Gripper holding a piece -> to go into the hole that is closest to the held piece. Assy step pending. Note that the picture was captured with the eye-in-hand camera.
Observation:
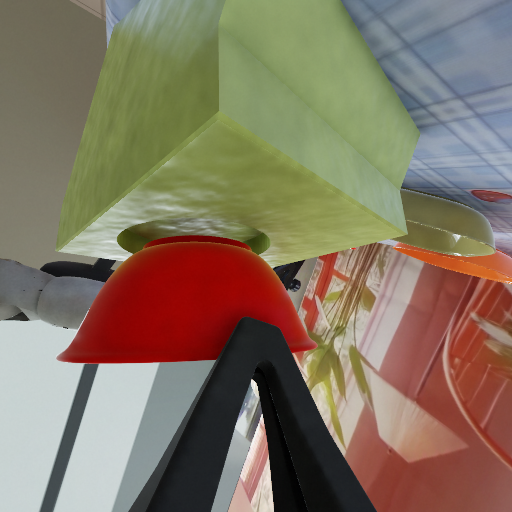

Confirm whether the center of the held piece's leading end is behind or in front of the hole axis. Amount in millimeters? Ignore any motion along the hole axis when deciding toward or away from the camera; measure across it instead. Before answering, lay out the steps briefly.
Leading end at (199, 252), hole at (197, 246)
Gap along the axis ≈ 5.0 mm
Pushed straight in, it lands at (199, 242)
Its miss has a component of 3.8 px toward the viewer
Scale that way ≈ 0.57 px/mm
Offset = 3.8 / 0.57 = 6.7 mm
Answer: 6.7 mm in front

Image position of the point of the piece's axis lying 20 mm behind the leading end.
(198, 290)

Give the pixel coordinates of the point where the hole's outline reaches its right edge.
(268, 247)

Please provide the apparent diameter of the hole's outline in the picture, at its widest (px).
153

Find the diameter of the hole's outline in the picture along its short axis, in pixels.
46

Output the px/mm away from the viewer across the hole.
0.5
